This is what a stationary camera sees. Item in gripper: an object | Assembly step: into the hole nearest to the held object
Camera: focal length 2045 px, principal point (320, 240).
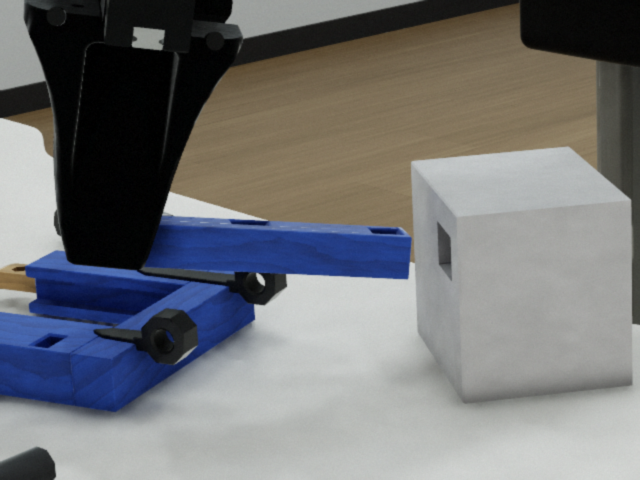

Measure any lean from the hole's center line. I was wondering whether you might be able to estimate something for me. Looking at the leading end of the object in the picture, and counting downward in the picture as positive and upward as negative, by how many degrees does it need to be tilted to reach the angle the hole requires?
-8.3°
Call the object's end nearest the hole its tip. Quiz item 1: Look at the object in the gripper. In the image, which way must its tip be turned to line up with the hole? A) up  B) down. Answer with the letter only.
A
